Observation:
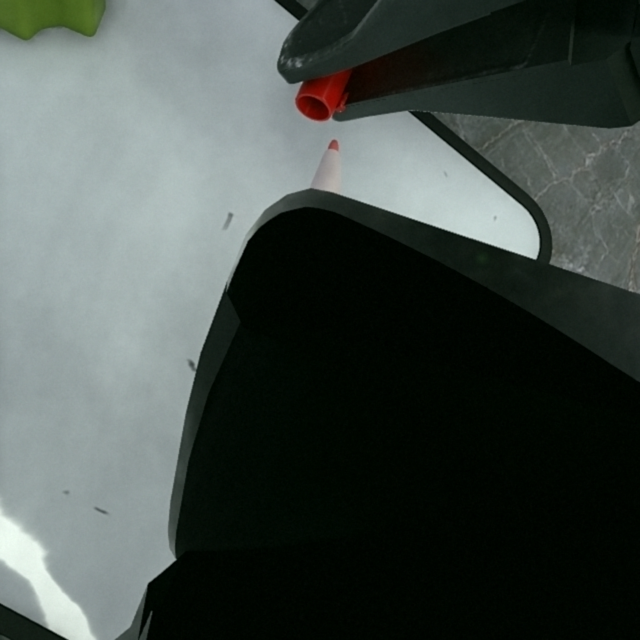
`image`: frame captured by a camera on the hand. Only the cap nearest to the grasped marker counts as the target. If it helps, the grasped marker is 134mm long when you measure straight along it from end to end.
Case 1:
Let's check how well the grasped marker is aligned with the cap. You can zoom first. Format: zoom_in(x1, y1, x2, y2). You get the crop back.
zoom_in(270, 50, 430, 210)
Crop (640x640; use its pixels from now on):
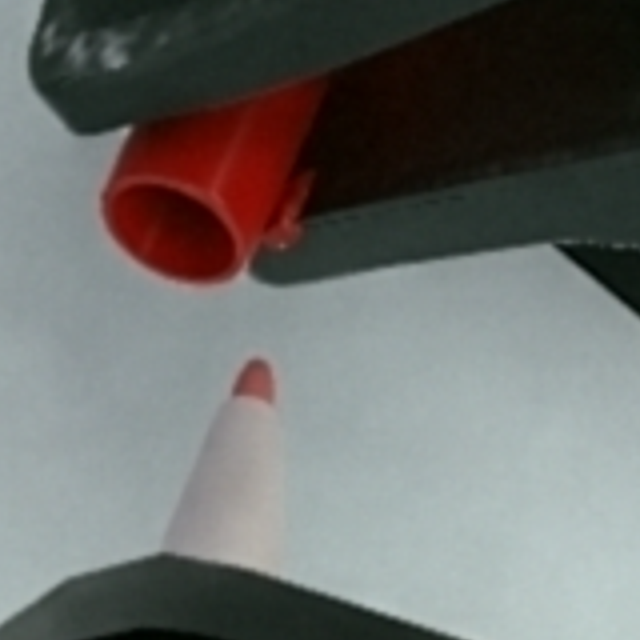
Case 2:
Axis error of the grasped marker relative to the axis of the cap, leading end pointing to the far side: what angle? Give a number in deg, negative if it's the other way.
5
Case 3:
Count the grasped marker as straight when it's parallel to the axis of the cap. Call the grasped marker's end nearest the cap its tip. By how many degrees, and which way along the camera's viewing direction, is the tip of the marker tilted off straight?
5° away from the camera
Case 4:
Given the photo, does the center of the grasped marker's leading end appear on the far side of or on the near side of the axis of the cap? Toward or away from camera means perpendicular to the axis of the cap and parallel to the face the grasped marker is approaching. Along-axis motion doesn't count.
Far side
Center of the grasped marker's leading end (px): (260, 361)
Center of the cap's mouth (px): (173, 232)
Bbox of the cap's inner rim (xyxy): [110, 183, 236, 278]
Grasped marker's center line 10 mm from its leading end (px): (234, 491)
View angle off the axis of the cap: 56 degrees
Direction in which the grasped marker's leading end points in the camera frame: [0.17, -0.93, 0.32]
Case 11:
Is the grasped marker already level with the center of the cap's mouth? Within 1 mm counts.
No
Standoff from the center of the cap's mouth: 0.5 cm
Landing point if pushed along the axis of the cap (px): (288, 295)
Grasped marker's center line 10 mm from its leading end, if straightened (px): (206, 488)
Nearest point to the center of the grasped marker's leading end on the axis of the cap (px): (143, 298)
